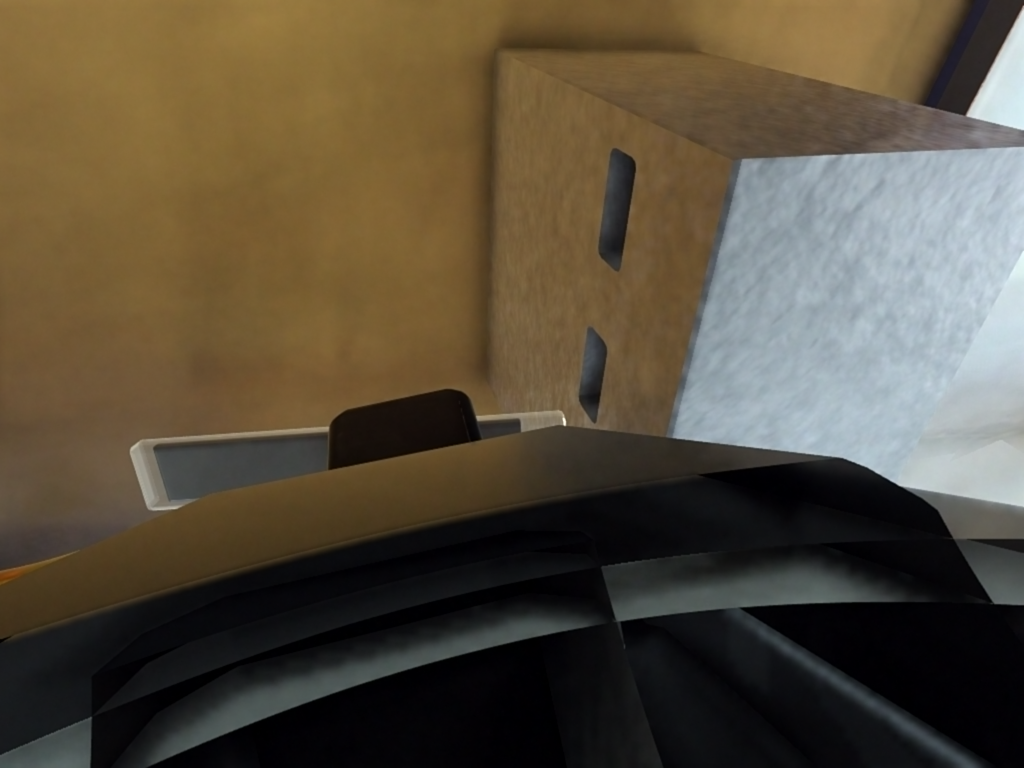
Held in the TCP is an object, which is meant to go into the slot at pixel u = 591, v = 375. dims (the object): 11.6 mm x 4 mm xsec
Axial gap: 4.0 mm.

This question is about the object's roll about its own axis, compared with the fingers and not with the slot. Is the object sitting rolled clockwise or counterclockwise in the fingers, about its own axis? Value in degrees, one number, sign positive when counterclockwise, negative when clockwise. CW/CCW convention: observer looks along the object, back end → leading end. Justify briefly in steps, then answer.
Across its leading end, its midline runs from [564, 413] to [567, 477]
Square in the fingers, that would run from [565, 417] to [566, 472]
So it's rolled about 14° counterclockwise
Answer: 14
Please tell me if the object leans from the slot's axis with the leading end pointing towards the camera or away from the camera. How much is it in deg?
16° towards
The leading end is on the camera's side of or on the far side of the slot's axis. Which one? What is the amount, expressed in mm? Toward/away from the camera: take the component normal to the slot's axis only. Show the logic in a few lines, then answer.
Leading end at [565, 446], slot at [591, 375]
Gap along the axis ≈ 4.0 mm
Pushed straight in, it lands at [588, 442]
Its miss has a component of 14.8 px away from the camera
Scale that way ≈ 2.42 px/mm
Offset = 14.8 / 2.42 = 6.1 mm
Answer: 6.1 mm to the far side
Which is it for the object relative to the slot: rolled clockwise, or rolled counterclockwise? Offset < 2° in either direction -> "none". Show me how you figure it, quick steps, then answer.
Across its leading end, its midline runs from [564, 413] to [567, 477]
Matched to the slot, that would run from [565, 418] to [566, 471]
So it's rolled about 16° counterclockwise
Answer: counterclockwise
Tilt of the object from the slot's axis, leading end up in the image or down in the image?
down
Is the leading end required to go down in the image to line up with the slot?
no
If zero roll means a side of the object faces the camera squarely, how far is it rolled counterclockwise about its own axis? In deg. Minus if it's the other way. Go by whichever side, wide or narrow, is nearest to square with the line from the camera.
-26
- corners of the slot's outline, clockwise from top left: [588, 322], [608, 346], [595, 427], [577, 400]
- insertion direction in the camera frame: [0.95, -0.14, 0.27]
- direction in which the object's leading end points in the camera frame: [1.00, -0.07, -0.01]
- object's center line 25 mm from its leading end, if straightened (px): [411, 473]
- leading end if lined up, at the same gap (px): [568, 378]
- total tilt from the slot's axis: 17°
